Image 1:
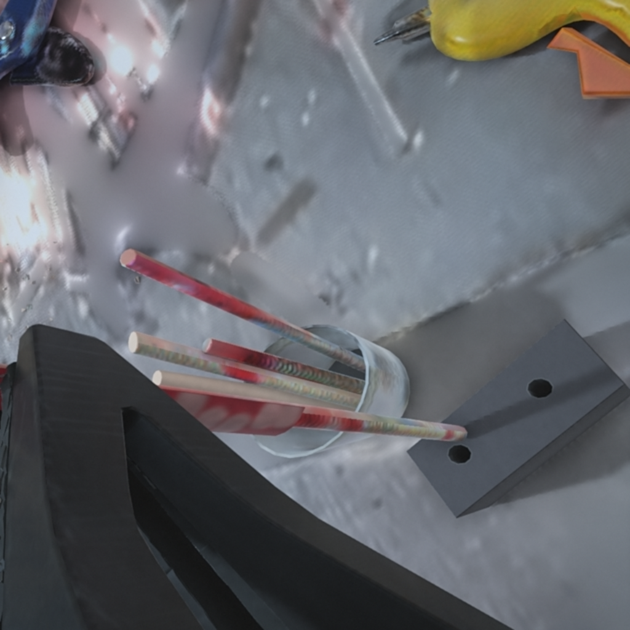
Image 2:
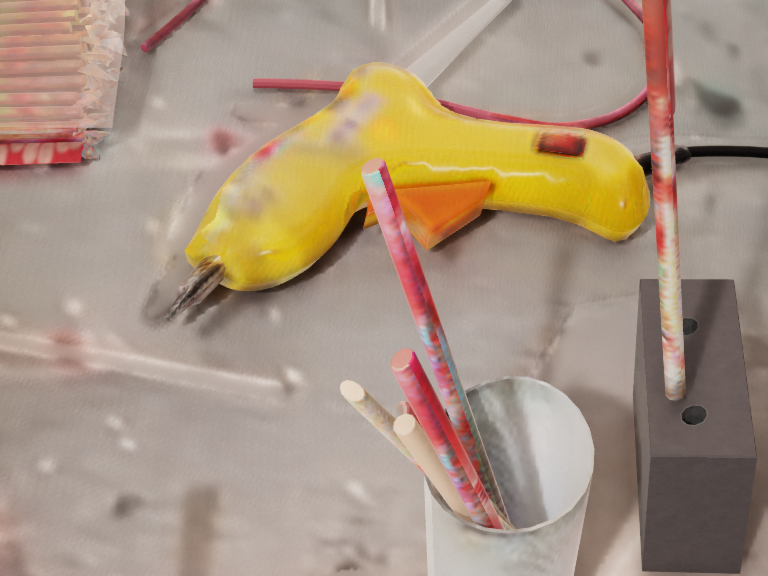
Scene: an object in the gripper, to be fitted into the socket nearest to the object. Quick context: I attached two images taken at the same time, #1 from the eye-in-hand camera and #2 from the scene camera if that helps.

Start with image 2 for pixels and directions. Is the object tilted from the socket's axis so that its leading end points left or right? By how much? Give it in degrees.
5° right
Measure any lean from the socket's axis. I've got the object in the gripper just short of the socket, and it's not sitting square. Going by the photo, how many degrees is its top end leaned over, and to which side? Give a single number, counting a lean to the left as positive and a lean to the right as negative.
5°
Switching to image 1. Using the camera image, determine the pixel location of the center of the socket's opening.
[459, 454]
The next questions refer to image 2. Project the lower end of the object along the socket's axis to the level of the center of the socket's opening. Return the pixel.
[674, 402]
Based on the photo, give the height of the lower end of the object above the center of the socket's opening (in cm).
0.3
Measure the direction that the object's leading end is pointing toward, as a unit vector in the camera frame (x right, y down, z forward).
[0.17, 0.68, 0.71]
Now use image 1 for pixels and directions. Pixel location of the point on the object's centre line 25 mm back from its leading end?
[422, 429]
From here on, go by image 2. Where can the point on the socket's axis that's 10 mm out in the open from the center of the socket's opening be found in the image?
[697, 385]
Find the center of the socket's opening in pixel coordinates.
[694, 415]
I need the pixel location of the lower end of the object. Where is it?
[675, 393]
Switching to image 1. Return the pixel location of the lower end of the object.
[458, 433]
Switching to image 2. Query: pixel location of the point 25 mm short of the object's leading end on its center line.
[672, 322]
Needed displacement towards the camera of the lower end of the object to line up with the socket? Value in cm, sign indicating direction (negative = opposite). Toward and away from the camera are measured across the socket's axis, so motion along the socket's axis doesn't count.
+0.3
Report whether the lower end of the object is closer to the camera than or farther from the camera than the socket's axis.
farther
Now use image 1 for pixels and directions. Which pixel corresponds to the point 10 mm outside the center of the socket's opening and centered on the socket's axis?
[450, 454]
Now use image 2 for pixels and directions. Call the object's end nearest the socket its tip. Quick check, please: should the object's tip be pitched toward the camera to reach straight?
Yes
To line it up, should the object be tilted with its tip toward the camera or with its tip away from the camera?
Tilt it 5° with its tip toward the camera.
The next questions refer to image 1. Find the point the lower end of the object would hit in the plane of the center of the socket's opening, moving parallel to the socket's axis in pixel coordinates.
[461, 433]
